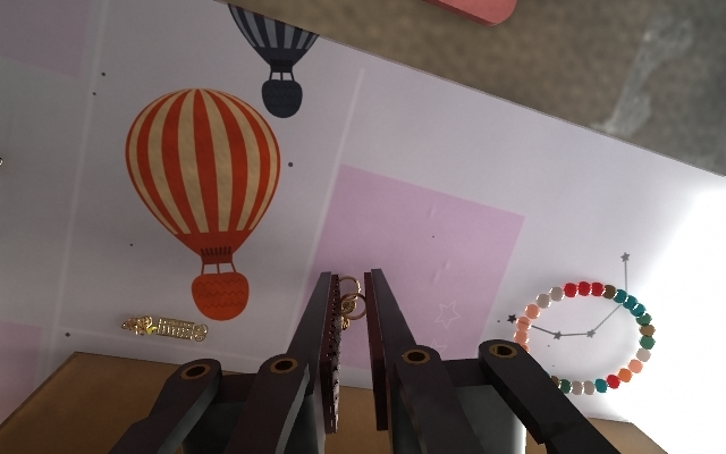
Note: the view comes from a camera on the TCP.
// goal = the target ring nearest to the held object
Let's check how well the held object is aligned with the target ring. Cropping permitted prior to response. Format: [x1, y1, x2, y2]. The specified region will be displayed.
[280, 230, 400, 350]
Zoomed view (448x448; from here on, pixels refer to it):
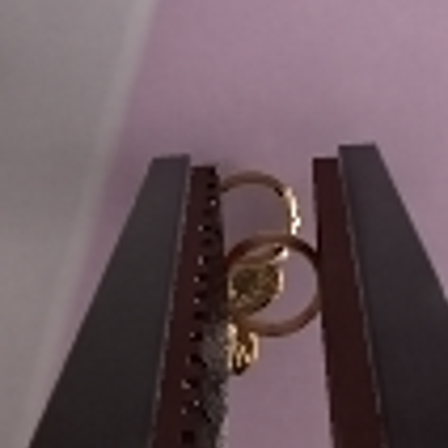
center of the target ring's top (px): (252, 225)
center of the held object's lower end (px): (269, 280)
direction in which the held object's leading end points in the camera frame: [-0.03, -0.28, 0.96]
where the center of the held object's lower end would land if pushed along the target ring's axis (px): (250, 226)
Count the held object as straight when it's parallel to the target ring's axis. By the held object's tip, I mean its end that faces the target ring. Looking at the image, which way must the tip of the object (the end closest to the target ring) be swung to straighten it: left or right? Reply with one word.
left
